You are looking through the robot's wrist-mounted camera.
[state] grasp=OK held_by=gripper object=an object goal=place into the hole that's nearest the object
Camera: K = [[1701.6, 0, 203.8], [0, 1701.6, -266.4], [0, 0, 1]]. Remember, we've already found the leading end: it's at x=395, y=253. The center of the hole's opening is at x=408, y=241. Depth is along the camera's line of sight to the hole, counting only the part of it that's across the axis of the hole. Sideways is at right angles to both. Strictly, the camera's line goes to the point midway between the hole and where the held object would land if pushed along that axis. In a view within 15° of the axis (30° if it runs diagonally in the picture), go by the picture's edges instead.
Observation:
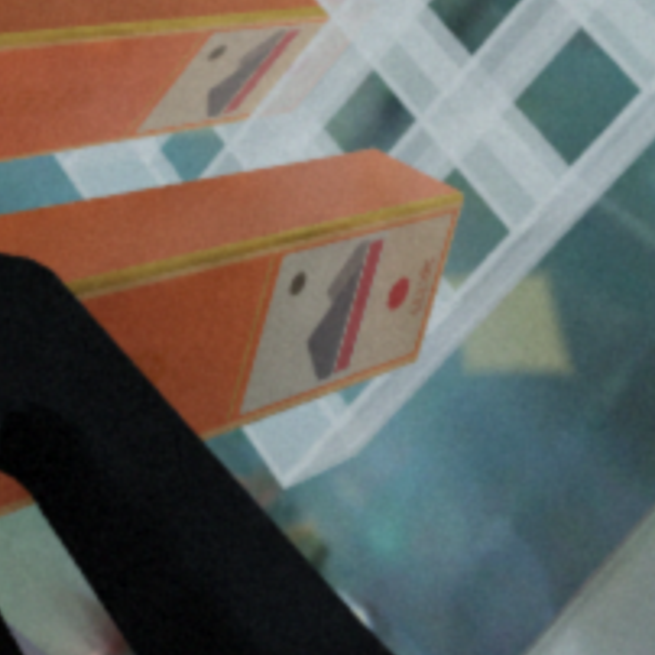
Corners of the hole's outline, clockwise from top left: x=421, y=126, x=510, y=232, x=394, y=356, x=313, y=250
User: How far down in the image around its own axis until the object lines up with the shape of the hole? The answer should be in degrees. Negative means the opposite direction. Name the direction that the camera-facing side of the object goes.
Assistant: +25
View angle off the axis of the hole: 32°
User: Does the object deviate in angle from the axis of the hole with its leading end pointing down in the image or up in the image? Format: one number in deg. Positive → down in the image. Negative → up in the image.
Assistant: +1
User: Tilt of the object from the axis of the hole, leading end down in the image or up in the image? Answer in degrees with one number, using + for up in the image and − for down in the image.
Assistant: -1
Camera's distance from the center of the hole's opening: 17.5 cm
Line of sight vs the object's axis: 33°
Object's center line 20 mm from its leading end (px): x=274, y=286
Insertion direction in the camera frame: [0.60, 0.08, 0.79]
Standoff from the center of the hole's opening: 2.4 mm
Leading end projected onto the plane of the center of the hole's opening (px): x=408, y=249
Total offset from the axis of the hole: 0.7 mm
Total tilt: 1°
